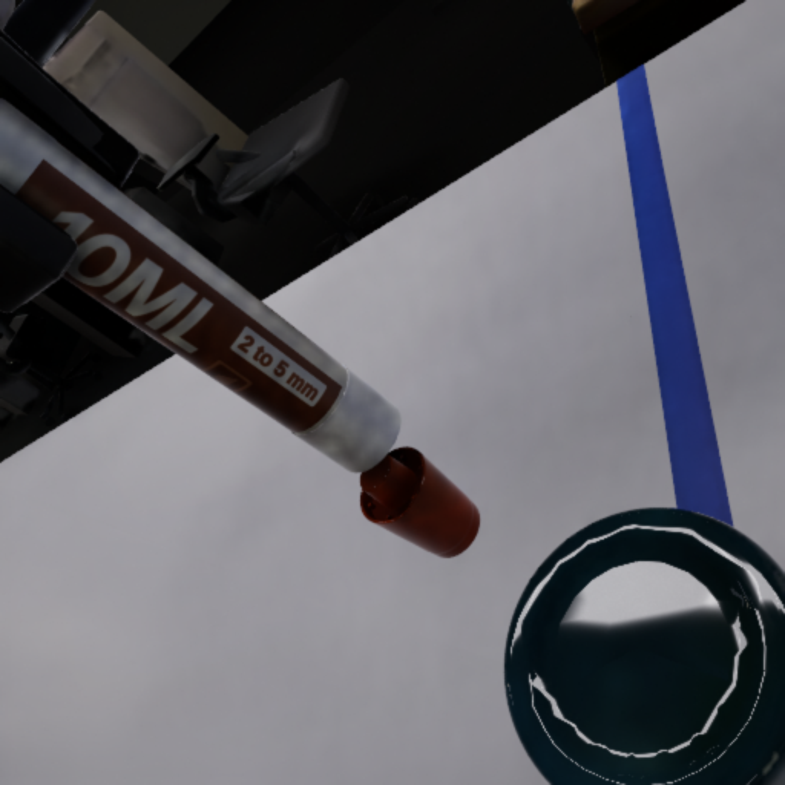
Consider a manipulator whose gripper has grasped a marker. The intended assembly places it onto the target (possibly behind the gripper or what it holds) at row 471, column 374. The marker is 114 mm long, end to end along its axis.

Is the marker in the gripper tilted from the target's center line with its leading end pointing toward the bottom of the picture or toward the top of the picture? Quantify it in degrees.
1° up
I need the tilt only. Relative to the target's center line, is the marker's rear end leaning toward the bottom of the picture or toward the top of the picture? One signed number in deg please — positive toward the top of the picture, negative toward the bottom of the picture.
-1
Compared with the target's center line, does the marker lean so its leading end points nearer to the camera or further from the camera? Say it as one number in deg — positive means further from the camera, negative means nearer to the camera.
-1
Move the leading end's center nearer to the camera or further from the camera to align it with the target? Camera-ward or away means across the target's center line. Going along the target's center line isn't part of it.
nearer
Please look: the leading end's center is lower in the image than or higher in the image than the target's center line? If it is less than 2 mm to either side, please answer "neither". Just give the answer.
higher
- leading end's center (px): (371, 437)
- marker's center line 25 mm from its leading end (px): (287, 376)
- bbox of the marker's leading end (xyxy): [342, 403, 402, 473]
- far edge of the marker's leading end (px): (354, 425)
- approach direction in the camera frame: [0.64, 0.53, 0.55]
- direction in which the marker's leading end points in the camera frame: [0.66, 0.53, 0.54]
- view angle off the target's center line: 54°
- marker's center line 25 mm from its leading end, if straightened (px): (288, 375)
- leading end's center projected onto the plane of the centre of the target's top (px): (372, 438)
